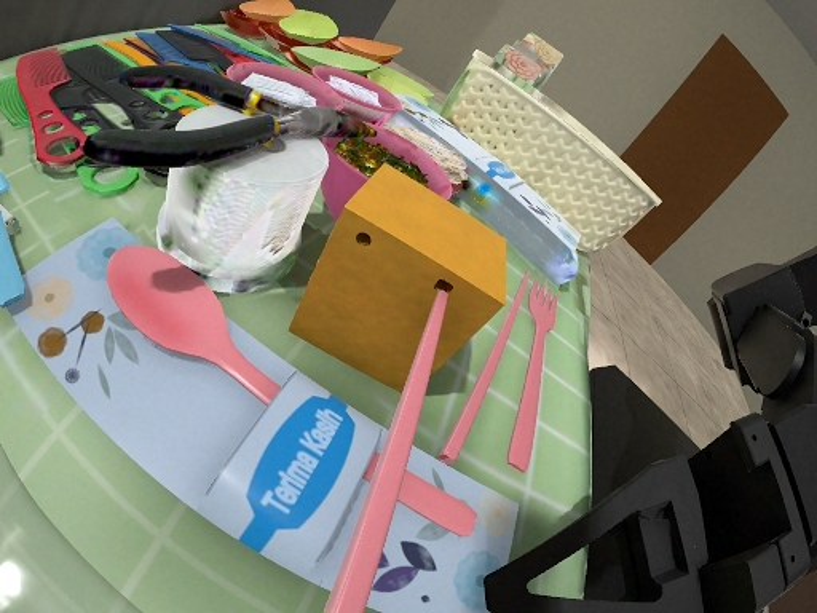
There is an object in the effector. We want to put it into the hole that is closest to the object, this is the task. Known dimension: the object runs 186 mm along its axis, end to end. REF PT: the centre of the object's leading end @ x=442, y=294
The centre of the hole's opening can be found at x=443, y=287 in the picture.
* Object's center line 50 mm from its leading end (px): x=400, y=435
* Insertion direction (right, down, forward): [0.22, -0.62, 0.76]

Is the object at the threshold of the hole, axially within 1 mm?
Yes
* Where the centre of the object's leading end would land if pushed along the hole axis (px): x=442, y=294
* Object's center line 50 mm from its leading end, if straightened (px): x=405, y=437

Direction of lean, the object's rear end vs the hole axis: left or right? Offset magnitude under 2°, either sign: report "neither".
neither

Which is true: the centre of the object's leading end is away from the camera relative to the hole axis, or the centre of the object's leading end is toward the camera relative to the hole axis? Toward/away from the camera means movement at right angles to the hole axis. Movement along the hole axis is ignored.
Away

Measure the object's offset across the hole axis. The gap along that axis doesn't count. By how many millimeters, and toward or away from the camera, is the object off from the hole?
2.6 mm away from the camera.
